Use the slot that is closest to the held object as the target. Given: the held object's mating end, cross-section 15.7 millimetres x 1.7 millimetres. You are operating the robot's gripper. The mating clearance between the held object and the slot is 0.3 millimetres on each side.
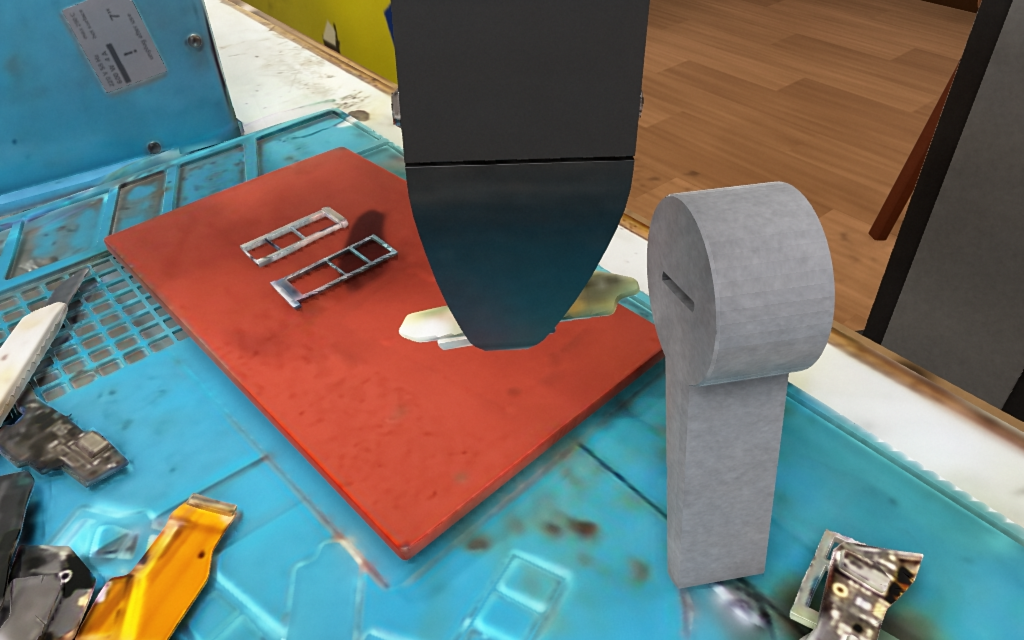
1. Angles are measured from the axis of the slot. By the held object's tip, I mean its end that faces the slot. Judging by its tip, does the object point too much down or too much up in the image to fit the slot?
up

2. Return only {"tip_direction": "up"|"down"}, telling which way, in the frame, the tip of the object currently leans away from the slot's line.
{"tip_direction": "up"}

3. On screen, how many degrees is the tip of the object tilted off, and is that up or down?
5°, up

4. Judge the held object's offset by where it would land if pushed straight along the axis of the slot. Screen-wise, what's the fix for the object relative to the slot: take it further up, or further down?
Take it further down on the screen.

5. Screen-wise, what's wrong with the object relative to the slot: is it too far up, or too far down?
It's too far up on the screen.

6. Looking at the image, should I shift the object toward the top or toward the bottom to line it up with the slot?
Shift it toward the bottom of the image.

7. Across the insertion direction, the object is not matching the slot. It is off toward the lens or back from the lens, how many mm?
Back from the lens, 3.7 mm.

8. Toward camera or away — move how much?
3.7 mm toward the camera.

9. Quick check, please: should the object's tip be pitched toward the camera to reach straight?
No

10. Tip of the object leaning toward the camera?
Yes
